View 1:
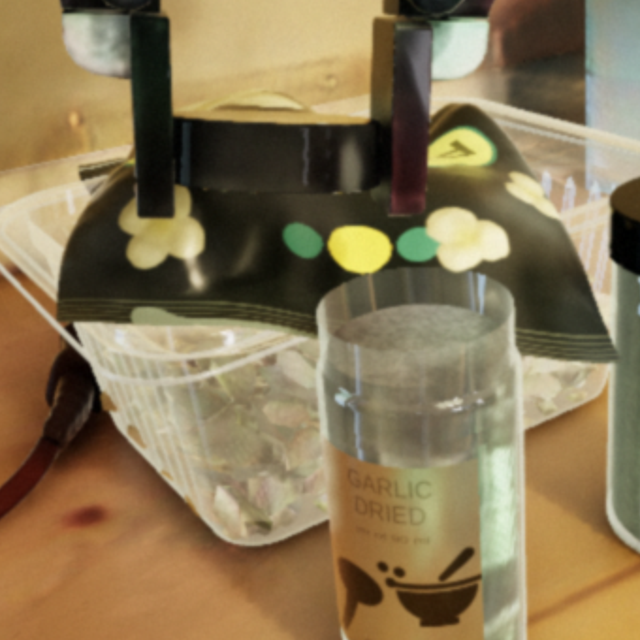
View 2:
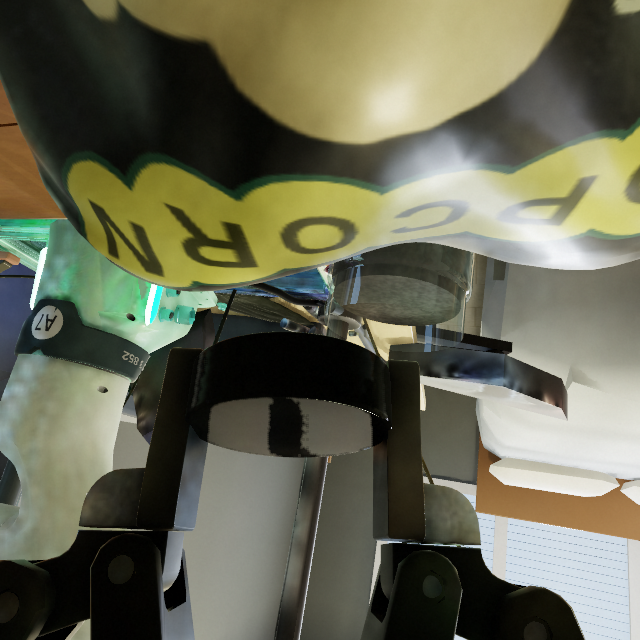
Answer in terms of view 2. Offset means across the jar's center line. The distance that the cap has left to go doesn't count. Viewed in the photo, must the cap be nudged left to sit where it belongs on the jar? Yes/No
No

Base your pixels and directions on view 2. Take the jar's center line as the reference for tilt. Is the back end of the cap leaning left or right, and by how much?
Right, 8.9°

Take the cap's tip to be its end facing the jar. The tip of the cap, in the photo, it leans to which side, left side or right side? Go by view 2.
left

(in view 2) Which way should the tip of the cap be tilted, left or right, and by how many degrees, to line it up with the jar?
Right, 8.9 degrees

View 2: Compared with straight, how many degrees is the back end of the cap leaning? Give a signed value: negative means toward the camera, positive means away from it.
-10.6°

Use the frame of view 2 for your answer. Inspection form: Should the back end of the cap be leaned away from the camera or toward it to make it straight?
The back end should be leaned 10.6° away from the camera.

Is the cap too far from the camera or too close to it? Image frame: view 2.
Too close to the camera, by 21.7 mm.

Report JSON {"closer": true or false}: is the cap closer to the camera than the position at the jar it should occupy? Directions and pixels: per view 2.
{"closer": true}
